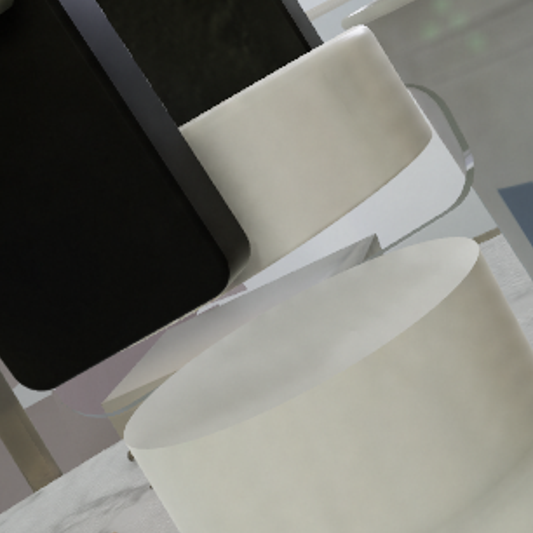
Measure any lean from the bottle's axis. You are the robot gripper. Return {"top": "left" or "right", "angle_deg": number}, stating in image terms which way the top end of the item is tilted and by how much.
{"top": "left", "angle_deg": 2}
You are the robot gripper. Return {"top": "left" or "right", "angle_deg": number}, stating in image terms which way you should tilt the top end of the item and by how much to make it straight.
{"top": "right", "angle_deg": 2}
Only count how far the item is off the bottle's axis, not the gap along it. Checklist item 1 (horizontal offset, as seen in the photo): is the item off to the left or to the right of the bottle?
Left
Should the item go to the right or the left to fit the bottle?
It should go to the right.
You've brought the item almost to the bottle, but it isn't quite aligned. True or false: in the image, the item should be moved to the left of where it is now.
False
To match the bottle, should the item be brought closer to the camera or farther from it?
Closer
